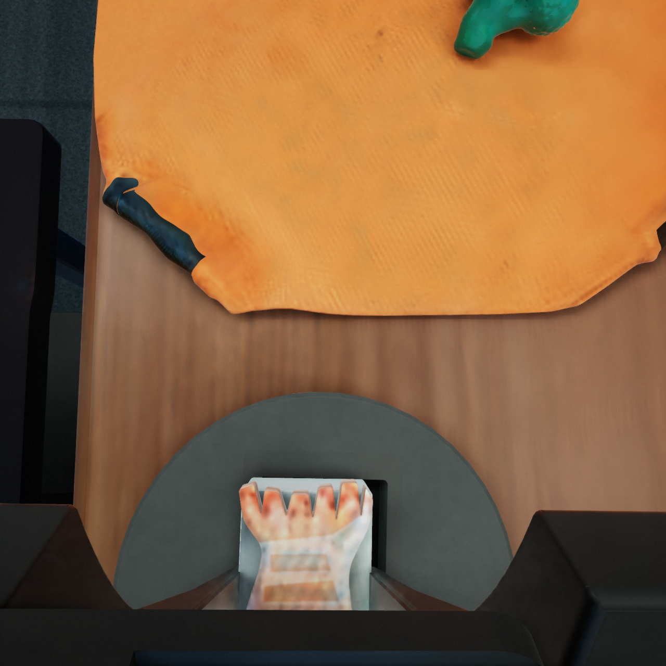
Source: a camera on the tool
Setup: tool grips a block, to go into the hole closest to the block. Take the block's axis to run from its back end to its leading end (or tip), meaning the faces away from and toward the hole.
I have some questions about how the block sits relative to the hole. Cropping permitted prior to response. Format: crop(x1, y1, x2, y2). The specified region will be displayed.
crop(100, 336, 430, 666)
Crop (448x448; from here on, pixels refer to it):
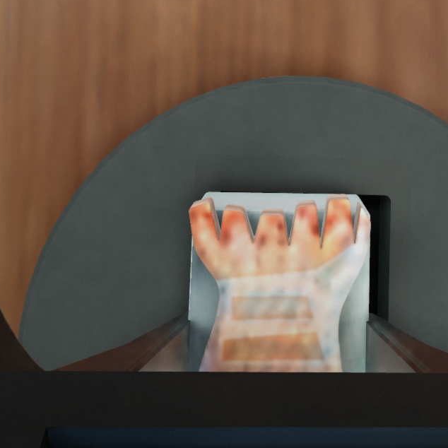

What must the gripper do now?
Move the block 4.5 mm right and 3.5 mm to the far side. Then slide it straight in.

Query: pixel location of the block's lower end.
[277, 341]

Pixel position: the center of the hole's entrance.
[297, 353]

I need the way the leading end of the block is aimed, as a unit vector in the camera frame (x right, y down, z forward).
[-0.05, 0.11, 0.99]

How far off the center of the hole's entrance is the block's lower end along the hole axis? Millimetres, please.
1.2 mm

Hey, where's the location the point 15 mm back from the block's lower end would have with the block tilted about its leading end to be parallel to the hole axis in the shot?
[277, 369]

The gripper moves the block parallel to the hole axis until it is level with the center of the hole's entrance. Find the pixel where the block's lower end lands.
[277, 339]
